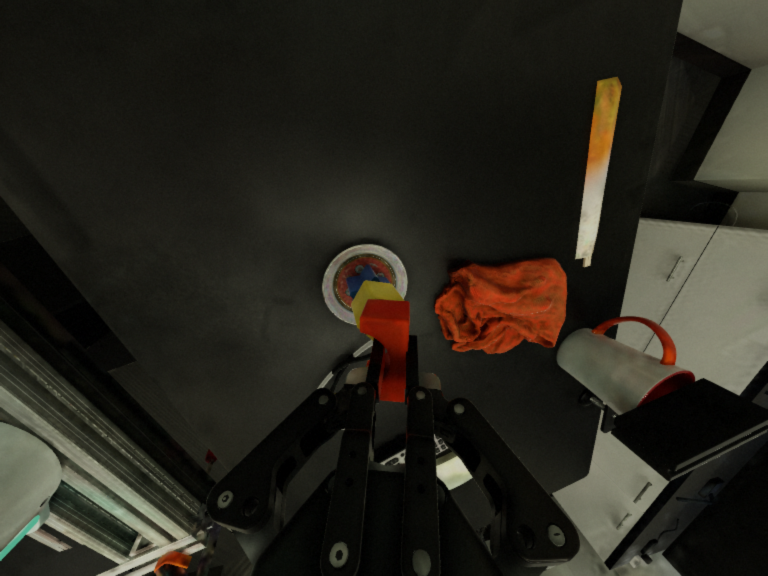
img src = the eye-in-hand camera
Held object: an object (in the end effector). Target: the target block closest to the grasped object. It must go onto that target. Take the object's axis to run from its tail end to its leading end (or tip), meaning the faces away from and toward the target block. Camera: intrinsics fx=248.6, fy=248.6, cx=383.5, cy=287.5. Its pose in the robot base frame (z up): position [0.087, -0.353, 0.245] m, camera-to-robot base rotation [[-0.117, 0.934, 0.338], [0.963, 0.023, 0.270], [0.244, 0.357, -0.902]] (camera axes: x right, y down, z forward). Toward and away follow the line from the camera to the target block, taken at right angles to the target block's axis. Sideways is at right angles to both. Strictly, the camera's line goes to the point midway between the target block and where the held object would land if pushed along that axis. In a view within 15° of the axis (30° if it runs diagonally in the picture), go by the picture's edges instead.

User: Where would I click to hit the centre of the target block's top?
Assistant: (384, 321)
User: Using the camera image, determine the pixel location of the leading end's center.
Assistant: (387, 337)
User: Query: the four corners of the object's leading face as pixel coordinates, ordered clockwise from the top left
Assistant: (367, 298), (409, 300), (405, 373), (367, 370)
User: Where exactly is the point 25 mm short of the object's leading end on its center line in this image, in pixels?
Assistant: (384, 358)
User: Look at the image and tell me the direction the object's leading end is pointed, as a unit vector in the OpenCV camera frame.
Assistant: [0.10, -0.34, 0.94]
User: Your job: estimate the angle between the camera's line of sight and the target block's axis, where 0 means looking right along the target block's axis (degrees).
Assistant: 32°
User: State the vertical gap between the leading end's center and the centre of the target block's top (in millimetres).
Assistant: 8.9 mm
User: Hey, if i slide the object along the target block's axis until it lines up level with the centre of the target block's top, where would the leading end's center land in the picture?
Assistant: (384, 331)
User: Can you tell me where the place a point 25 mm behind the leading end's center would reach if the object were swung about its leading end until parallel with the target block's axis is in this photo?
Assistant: (397, 358)
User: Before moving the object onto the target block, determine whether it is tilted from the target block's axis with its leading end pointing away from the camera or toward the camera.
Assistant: Away
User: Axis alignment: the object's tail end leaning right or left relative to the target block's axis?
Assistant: Left
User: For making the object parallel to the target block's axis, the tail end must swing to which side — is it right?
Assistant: Yes
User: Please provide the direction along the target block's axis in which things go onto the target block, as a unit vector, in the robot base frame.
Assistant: [0.00, 0.00, -1.00]
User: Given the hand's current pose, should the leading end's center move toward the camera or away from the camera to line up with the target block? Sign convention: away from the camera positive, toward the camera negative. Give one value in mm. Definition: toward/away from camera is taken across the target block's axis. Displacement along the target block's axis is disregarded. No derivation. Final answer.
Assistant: -7.9
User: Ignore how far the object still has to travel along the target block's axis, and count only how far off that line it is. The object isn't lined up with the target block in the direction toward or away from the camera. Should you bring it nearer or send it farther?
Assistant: Nearer
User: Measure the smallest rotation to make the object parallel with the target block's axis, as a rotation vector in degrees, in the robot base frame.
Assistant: [-20, 0, 0]
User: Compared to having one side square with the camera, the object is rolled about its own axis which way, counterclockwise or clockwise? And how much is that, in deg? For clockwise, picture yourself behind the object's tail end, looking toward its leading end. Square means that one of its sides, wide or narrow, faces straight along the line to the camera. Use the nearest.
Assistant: Counterclockwise, 7°
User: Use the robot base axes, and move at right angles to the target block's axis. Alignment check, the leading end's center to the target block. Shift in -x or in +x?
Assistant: -x
